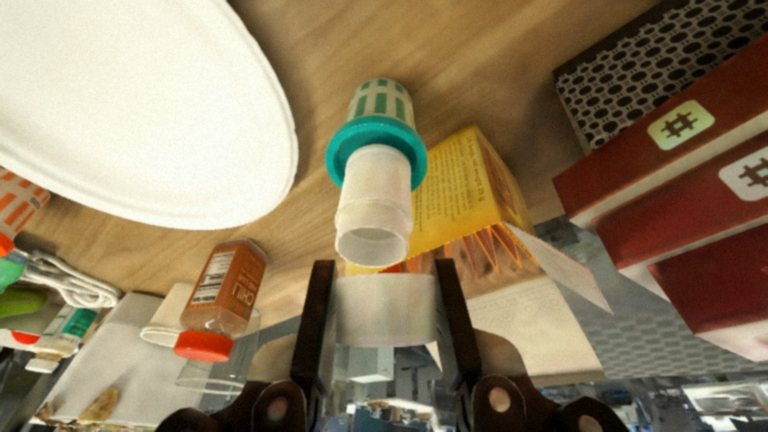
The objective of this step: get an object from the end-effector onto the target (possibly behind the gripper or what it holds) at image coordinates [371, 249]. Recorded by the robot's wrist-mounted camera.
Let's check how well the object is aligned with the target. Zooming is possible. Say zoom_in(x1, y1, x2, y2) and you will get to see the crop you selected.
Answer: zoom_in(260, 140, 490, 370)
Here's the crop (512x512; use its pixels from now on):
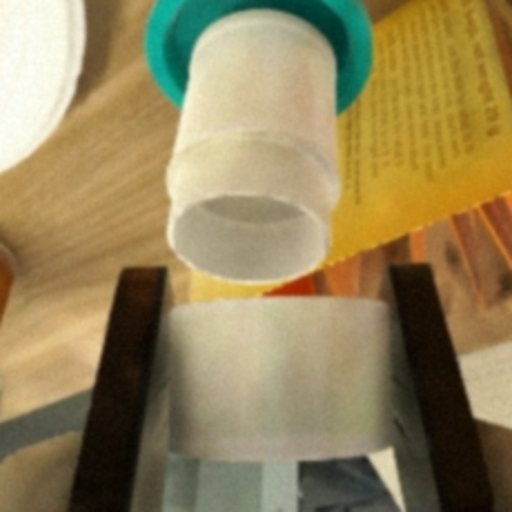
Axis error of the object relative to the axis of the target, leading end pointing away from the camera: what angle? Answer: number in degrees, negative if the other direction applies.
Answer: -22
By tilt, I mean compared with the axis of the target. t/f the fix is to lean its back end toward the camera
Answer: true
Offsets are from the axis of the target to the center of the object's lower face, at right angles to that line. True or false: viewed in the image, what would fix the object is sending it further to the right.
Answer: False
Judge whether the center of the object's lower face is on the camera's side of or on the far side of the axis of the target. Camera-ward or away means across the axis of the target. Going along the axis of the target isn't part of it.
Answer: camera's side
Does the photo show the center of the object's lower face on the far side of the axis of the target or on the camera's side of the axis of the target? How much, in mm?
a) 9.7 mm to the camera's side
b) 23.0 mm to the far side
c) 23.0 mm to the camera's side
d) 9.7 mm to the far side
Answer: a
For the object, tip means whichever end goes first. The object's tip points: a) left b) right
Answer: a
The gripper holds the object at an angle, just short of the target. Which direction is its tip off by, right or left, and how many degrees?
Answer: Left, 4 degrees
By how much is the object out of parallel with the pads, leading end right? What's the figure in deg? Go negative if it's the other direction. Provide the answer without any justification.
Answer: 0
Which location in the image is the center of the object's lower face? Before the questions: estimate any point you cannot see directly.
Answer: (279,307)
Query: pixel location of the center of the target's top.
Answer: (249,243)
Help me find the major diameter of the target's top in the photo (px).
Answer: 166
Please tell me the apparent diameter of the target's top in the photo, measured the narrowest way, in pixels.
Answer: 91
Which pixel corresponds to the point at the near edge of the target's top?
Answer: (250,193)
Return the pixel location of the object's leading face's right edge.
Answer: (387,305)
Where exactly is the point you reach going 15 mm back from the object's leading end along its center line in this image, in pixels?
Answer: (281,413)
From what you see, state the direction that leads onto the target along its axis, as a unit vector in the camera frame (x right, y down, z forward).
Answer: [0.03, -0.77, 0.64]
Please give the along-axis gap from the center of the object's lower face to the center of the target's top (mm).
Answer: 17.5
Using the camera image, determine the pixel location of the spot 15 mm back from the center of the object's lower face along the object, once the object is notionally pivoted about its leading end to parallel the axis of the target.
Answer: (275,406)
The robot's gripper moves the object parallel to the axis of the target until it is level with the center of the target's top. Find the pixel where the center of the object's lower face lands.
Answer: (282,213)
